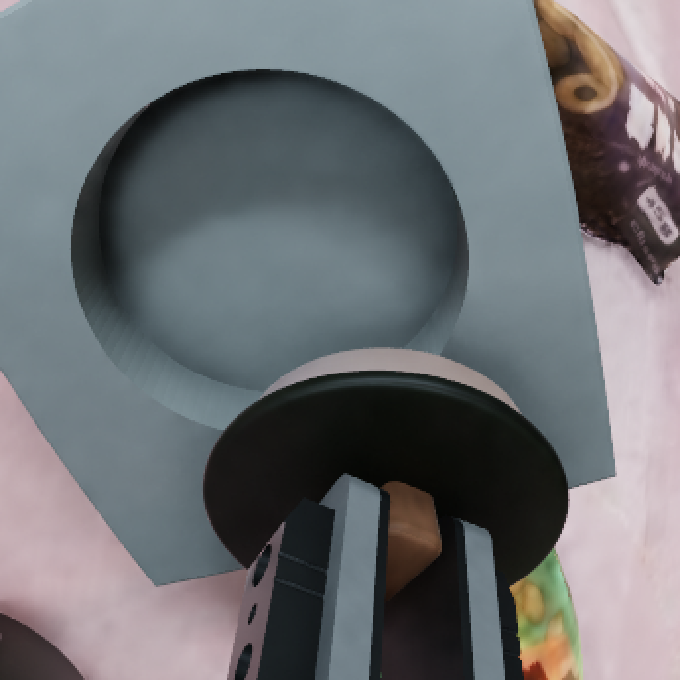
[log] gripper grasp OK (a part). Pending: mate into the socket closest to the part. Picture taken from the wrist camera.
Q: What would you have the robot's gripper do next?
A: Tilt the part's back end 4 degrees right and 7 degrees to the near side, pivoting on its leading end. Move the part 22.5 mm left and 31.4 mm to the near side. Then guide it straight in.
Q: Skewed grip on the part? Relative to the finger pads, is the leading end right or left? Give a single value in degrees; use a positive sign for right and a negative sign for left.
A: 0
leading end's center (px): (387, 461)
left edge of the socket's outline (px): (71, 268)
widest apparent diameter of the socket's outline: 399 px
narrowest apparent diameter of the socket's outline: 364 px
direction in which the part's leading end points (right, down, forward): [0.02, -0.68, 0.74]
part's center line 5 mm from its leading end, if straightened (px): (388, 480)
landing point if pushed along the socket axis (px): (385, 437)
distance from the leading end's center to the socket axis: 38.6 mm
